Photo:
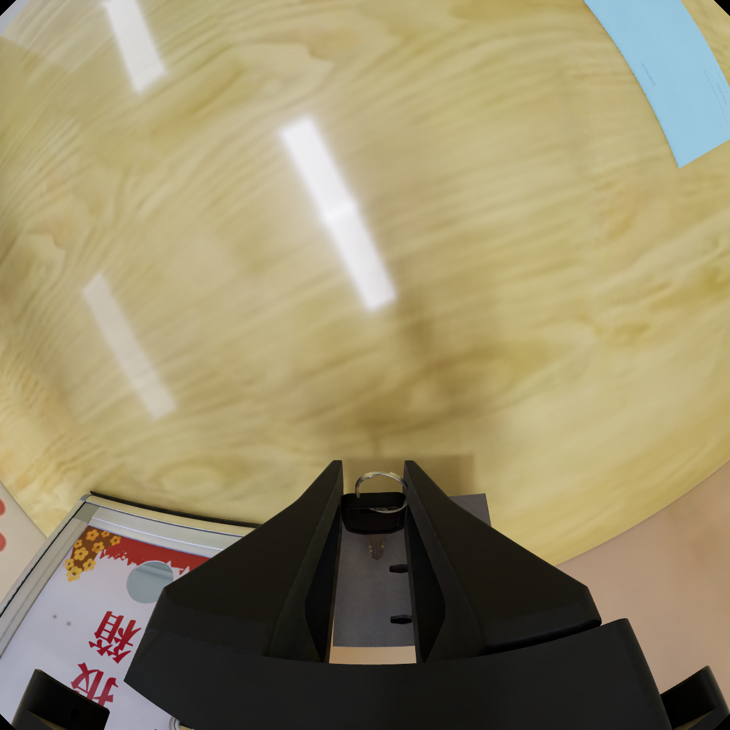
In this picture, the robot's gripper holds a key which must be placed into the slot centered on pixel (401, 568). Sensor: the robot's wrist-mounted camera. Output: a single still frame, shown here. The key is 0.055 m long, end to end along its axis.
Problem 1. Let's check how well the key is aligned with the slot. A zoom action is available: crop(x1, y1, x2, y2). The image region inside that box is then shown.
crop(310, 490, 440, 620)
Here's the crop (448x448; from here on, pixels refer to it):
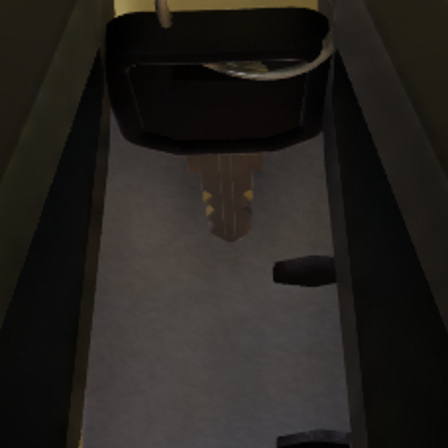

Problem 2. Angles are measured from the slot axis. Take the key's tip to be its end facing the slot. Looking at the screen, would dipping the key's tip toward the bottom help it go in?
No

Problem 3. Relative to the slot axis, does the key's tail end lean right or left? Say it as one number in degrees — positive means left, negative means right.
0.5

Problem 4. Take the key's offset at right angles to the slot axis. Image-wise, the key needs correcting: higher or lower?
Lower

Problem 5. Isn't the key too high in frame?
Yes

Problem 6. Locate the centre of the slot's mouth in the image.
x=314, y=271

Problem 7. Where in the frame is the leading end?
x=230, y=237

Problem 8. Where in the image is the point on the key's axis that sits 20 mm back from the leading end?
x=225, y=157

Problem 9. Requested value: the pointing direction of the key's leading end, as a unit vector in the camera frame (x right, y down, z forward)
[0.06, 0.84, 0.54]

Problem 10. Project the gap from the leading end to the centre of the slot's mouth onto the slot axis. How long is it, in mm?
Unclear when looking along the axis: probably 0 to 12 mm. A look from the side would settle it.

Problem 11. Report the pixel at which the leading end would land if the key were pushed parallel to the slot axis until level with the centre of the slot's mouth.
x=231, y=251
